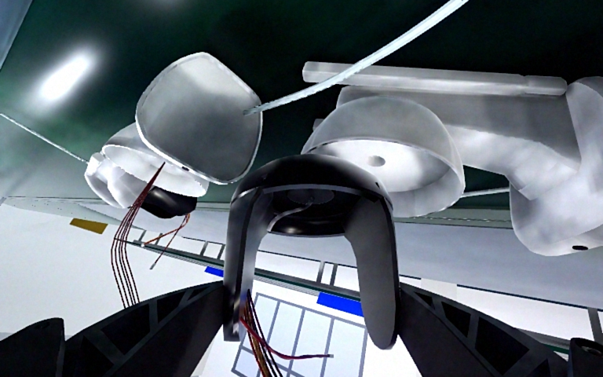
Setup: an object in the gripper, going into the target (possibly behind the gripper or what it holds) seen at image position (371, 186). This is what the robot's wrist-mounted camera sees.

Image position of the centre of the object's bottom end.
(310, 184)
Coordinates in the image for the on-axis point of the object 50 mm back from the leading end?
(309, 275)
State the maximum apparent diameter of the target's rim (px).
160 px
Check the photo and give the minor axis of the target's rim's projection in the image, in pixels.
77 px
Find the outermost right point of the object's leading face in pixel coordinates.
(368, 184)
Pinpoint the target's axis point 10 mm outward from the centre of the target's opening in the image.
(368, 201)
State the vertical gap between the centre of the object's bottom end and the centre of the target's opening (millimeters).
7.8 mm
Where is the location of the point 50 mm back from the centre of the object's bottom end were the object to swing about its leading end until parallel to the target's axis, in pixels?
(286, 271)
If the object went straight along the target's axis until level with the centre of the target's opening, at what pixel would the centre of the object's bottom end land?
(313, 173)
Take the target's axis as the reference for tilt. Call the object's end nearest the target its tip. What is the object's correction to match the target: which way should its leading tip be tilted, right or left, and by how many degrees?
Right, 14 degrees
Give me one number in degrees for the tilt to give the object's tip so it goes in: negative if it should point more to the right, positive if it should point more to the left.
-14°
